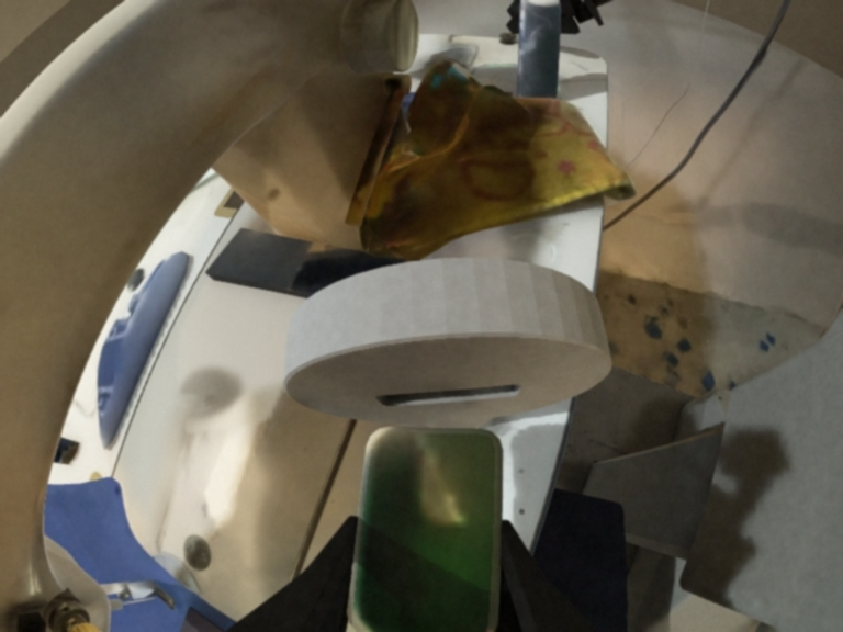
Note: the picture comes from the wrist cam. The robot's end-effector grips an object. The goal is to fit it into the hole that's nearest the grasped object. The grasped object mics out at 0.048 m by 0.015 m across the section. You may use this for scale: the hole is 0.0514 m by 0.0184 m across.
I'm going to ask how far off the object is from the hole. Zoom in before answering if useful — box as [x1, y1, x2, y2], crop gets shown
[260, 252, 640, 632]
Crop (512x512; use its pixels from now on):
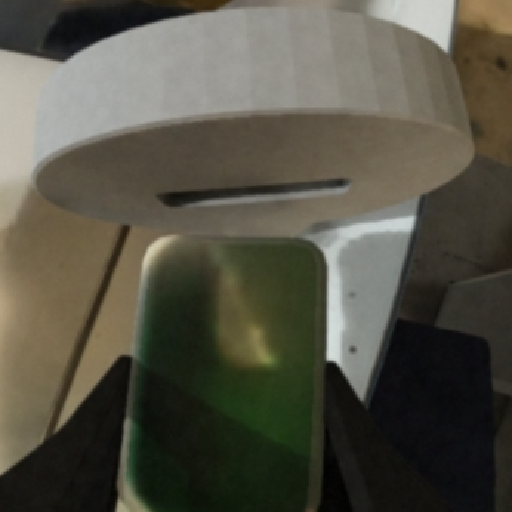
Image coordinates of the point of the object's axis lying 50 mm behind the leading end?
x=223, y=428
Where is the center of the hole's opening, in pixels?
x=254, y=194
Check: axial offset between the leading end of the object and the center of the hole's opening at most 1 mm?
no
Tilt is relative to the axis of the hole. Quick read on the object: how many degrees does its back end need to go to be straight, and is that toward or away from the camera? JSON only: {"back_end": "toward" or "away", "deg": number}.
{"back_end": "away", "deg": 9}
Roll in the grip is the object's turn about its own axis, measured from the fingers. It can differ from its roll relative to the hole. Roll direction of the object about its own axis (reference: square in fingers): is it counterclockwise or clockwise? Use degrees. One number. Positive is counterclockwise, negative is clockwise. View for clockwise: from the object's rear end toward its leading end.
+7
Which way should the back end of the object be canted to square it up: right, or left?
It should be canted right.
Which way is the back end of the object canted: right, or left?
It's canted left.
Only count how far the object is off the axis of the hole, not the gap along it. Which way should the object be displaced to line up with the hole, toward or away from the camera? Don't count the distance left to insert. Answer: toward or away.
toward
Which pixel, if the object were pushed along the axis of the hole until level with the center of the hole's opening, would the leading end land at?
x=234, y=199
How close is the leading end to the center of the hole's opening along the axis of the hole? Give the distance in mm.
11.7 mm
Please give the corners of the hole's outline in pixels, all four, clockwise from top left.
x=151, y=193, x=354, y=176, x=347, y=193, x=167, y=207
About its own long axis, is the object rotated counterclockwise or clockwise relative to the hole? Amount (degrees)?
0°
